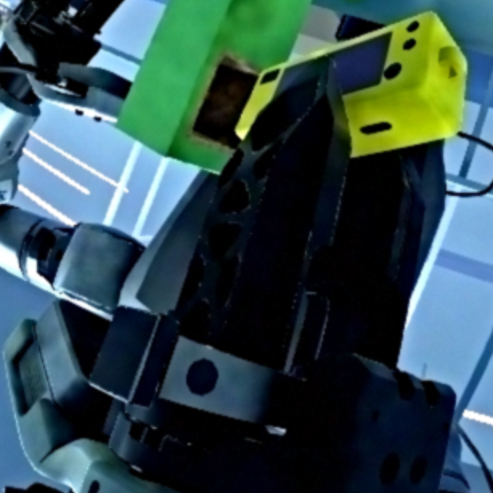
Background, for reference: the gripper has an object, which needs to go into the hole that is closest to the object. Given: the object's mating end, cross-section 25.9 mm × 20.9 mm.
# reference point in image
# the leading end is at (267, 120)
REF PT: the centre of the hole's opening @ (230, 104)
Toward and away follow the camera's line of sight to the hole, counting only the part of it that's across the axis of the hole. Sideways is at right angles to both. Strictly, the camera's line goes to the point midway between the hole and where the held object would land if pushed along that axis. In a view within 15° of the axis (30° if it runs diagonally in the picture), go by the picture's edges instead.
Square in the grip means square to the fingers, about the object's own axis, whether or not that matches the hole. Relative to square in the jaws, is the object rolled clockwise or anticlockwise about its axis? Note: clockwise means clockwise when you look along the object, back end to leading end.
Clockwise
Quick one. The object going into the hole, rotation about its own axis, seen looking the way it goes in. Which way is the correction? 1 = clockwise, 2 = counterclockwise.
2
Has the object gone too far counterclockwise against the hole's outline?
No
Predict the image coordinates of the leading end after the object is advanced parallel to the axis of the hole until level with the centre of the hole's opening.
(220, 102)
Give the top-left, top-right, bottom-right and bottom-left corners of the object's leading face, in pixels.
(260, 69), (298, 109), (274, 172), (230, 133)
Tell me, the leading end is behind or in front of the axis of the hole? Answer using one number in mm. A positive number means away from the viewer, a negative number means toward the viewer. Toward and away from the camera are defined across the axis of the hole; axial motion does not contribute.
-5
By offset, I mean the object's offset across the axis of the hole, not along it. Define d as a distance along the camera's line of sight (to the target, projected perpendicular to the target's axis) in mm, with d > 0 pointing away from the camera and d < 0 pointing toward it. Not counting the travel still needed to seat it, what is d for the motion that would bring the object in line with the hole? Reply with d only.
5
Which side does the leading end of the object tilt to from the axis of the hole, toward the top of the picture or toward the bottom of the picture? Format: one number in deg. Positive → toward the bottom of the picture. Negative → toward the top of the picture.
25
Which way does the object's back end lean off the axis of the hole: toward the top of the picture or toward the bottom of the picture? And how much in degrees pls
Up, 25°
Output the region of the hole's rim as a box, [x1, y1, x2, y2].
[189, 54, 267, 151]
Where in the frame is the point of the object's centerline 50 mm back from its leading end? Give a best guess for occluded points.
(411, 81)
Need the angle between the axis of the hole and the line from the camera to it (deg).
43°
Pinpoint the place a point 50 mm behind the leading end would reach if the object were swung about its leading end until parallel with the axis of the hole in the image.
(407, 168)
